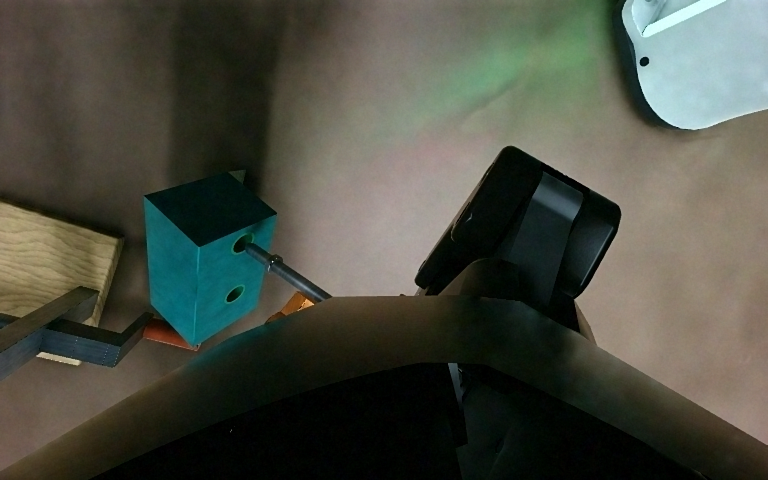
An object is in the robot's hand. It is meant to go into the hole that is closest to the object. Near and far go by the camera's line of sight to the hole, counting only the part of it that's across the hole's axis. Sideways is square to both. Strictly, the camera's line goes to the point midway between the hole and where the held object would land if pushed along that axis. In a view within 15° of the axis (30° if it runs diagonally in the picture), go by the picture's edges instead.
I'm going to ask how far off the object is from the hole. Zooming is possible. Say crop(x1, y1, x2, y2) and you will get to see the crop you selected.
crop(210, 210, 310, 310)
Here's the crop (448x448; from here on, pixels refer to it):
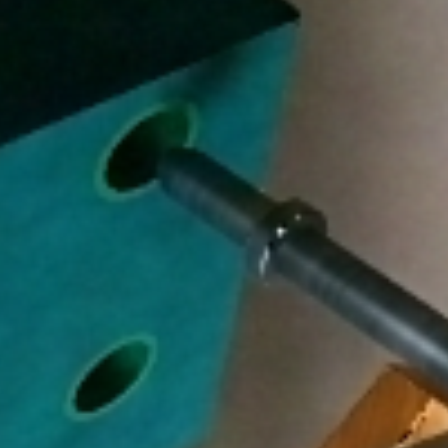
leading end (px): (170, 163)
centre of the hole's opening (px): (148, 150)
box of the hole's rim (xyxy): [105, 109, 190, 191]
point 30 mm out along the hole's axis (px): (309, 293)
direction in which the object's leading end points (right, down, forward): [-0.82, -0.48, 0.33]
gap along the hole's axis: 6 mm
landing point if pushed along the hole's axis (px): (140, 137)
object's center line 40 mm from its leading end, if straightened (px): (393, 362)
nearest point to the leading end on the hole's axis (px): (177, 176)

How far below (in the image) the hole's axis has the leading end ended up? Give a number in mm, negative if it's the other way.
-1

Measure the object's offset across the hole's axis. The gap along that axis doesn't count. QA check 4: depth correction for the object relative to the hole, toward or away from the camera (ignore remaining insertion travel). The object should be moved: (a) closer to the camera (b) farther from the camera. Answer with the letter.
b

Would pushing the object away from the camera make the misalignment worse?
No

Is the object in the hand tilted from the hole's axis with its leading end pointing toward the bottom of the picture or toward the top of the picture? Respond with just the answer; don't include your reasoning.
down

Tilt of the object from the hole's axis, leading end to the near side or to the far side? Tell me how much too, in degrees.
far side, 6°
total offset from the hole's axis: 4 mm
